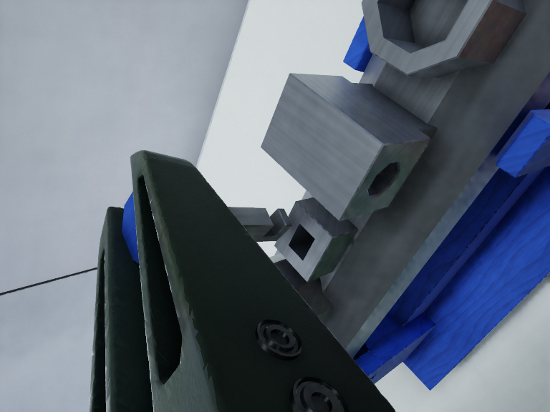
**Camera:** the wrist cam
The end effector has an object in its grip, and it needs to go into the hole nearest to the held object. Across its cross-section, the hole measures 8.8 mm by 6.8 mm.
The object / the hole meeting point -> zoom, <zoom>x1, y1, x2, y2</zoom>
<zoom>220, 160, 360, 300</zoom>
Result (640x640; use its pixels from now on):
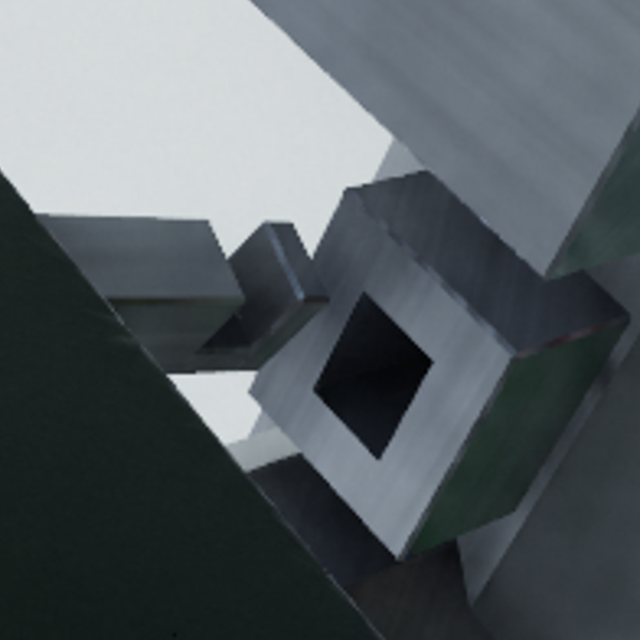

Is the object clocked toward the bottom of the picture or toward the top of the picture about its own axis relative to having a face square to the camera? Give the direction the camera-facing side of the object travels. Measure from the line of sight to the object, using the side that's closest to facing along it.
Up

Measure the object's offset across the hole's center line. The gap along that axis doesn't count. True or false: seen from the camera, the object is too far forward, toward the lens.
False

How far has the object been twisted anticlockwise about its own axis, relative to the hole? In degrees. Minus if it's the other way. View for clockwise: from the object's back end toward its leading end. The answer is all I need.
-15

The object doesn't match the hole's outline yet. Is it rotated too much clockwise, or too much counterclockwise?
It's rotated too much clockwise.

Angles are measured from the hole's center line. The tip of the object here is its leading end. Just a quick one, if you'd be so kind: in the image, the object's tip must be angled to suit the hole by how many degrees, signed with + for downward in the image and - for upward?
-11°

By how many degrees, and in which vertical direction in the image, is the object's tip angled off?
11° down
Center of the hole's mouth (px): (371, 376)
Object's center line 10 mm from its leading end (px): (151, 297)
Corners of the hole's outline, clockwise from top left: (362, 288), (434, 361), (379, 463), (312, 390)
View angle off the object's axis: 47°
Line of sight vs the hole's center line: 45°
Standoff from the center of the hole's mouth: 5 mm
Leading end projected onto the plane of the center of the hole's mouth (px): (333, 280)
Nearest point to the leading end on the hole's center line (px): (315, 395)
